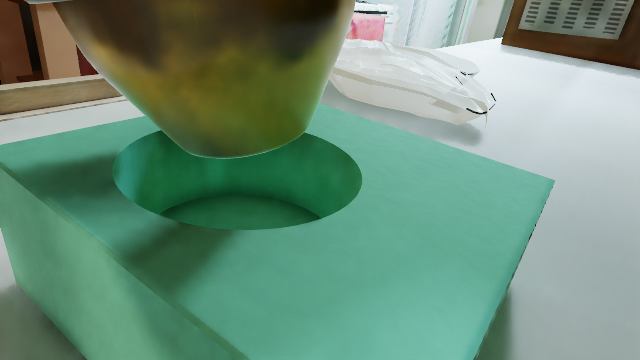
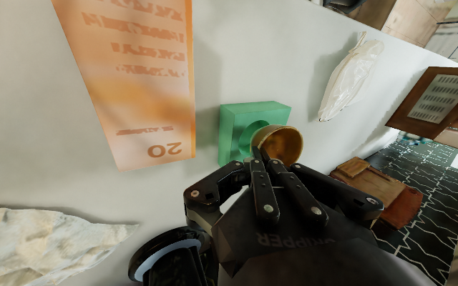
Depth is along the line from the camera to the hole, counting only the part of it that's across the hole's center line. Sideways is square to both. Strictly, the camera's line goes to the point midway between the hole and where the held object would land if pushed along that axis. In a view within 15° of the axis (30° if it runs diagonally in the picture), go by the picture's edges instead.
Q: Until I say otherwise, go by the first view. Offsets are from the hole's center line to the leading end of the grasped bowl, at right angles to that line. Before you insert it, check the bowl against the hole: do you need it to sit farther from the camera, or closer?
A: Closer
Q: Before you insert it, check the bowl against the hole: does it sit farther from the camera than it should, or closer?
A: Farther
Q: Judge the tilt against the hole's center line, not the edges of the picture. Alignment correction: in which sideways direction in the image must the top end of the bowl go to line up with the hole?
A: Right
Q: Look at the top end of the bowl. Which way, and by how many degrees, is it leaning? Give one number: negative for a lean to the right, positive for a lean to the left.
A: +13°
